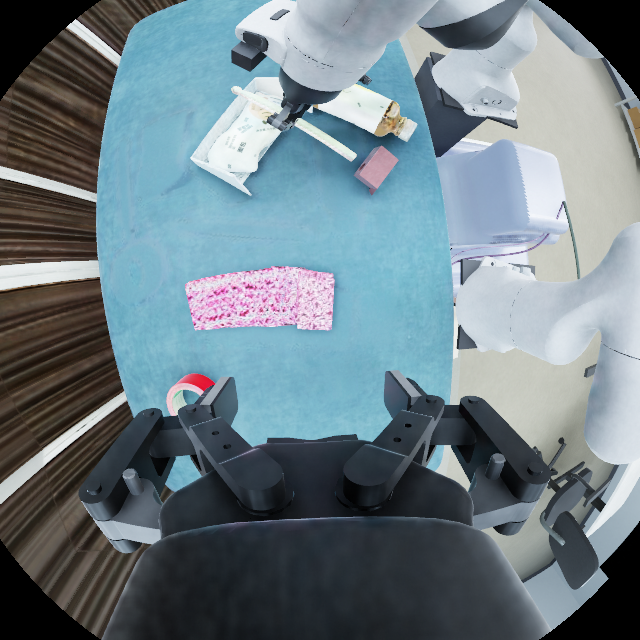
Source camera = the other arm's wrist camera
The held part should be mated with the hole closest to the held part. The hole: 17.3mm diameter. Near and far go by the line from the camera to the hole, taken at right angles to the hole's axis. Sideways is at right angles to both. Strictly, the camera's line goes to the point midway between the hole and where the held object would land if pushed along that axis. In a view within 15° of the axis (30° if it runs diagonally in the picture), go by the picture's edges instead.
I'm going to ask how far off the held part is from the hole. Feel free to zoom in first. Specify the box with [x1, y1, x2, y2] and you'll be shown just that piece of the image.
[300, 110, 400, 210]
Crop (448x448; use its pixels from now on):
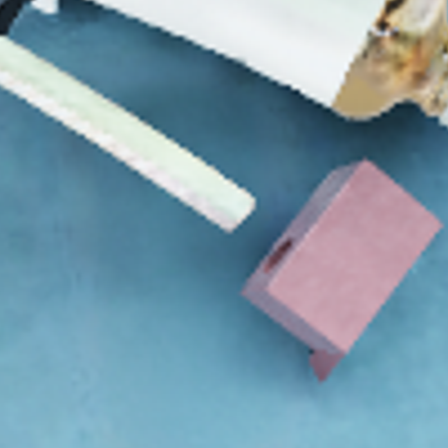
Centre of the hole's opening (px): (277, 256)
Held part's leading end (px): (243, 217)
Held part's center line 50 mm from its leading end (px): (126, 137)
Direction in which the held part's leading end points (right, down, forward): [0.82, 0.49, 0.29]
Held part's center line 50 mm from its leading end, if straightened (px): (128, 134)
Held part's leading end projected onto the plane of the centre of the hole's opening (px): (282, 246)

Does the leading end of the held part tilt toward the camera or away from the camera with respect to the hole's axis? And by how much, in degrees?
Toward, 6°
